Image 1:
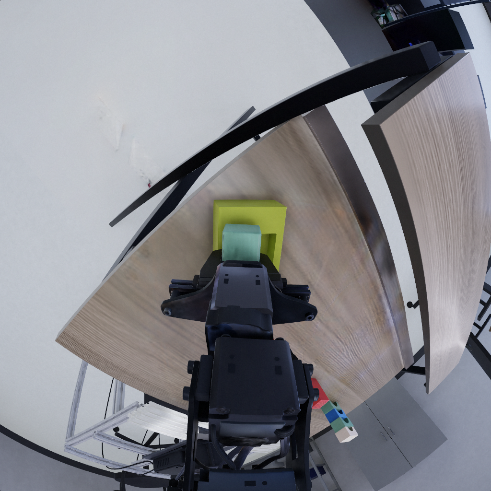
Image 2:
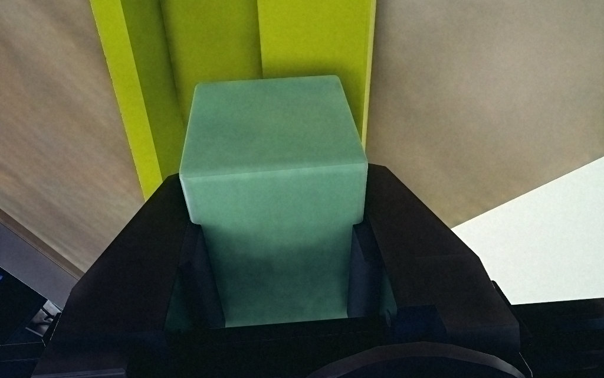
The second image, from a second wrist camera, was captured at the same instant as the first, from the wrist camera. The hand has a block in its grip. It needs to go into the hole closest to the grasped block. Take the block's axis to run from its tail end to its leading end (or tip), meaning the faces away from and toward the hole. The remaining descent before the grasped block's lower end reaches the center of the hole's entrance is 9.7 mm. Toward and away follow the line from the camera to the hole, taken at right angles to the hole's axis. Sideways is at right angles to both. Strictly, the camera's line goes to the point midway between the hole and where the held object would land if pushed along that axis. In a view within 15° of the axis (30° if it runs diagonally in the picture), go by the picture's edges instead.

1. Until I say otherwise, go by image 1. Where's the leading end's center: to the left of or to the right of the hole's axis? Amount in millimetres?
9.4 mm left
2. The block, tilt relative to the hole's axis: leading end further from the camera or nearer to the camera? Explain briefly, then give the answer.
Leading end at [240, 258]
10 mm back along its center line: [240, 262]
If it were straight, that would be at [243, 263]
The difference has a component of 2.3 px nearer to the camera
At about 1.0 px/mm, that's 2.3 / 1.0 = 2.3 mm
Its tail end leans asin(2.3 / 10) = 13° that way, so its leading end points further from the camera
=> Further
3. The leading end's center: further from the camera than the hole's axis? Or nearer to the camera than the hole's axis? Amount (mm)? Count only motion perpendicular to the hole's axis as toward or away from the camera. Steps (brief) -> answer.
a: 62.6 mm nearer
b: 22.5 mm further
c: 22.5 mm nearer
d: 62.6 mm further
Image 1: leading end at [240, 258], hole at [257, 265]
Image 2: leading end at [276, 194], hole at [205, 120]
Let g be the gap along the axis, d the offset away from image 1's camera, and s the offset to the right in image 1
s ≈ -9.4 mm
In image 1 it looks -13.5 mm out along the axis: 0.56 g + 0.83 d + 0.03 s = -13.5
In image 2 it looks 2.5 mm out along the axis: 0.57 g - 0.2 d + 0.8 s = 2.5
Solving: g = 9.7 mm, d = -22.5 mm
=> c
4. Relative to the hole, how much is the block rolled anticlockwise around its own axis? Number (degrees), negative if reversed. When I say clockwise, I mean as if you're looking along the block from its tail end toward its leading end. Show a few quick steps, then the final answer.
Across its leading end, its midline runs from [224, 257] to [257, 258]
Matched to the hole, that would run from [224, 257] to [257, 258]
So it's rolled about 0°
=> 0
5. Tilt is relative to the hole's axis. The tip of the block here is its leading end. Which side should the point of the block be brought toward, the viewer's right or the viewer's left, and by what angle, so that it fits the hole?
The viewer's left, 10°
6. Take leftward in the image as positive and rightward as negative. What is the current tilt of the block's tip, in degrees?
-10°
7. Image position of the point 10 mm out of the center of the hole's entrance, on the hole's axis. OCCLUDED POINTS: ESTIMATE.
[260, 269]
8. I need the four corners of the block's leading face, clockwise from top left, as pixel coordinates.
[225, 223], [259, 224], [255, 289], [224, 288]
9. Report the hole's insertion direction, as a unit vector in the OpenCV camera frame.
[-0.27, -0.39, 0.88]
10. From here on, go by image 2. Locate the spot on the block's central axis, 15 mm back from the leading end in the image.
[279, 239]
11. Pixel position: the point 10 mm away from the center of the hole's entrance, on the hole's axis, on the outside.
[190, 138]
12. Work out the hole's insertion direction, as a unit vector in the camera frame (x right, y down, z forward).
[0.19, -0.56, 0.81]
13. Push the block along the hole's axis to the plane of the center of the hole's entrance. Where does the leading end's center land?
[285, 173]
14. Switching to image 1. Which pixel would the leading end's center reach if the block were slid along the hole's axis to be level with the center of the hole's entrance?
[238, 253]
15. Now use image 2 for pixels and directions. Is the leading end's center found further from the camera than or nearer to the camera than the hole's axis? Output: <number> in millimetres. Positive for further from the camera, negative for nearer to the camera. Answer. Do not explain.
1.0
